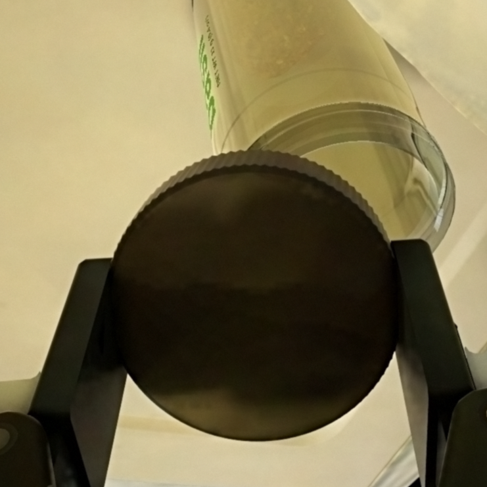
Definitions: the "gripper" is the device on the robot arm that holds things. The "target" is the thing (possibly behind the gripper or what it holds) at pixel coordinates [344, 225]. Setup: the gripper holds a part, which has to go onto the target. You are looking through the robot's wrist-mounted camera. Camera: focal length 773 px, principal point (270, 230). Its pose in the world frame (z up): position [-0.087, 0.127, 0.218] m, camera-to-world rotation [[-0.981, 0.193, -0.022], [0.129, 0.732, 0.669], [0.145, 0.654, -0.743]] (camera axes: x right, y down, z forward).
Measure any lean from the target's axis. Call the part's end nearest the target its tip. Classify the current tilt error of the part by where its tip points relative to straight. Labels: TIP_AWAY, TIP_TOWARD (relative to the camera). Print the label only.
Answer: TIP_AWAY

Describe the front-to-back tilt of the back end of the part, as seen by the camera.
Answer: Leaning toward the camera

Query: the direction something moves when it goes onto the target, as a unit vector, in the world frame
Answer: [0.00, 0.00, -1.00]

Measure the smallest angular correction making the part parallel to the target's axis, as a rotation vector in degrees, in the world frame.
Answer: [-26, -7, 0]

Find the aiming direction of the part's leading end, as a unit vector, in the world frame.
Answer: [-0.11, 0.43, -0.89]

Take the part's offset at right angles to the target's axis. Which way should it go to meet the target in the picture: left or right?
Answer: Right

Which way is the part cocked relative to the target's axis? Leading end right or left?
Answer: right

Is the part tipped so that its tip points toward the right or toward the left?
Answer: Its tip points toward the right.

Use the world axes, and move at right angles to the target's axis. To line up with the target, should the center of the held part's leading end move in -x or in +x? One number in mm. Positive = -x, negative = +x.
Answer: 19.1

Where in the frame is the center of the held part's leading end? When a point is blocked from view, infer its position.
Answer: (257, 285)

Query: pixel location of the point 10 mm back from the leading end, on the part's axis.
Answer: (254, 305)

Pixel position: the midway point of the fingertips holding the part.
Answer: (255, 282)

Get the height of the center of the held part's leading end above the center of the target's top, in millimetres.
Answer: 11.5 mm

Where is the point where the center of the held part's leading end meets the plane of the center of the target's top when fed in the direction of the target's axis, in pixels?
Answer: (249, 243)
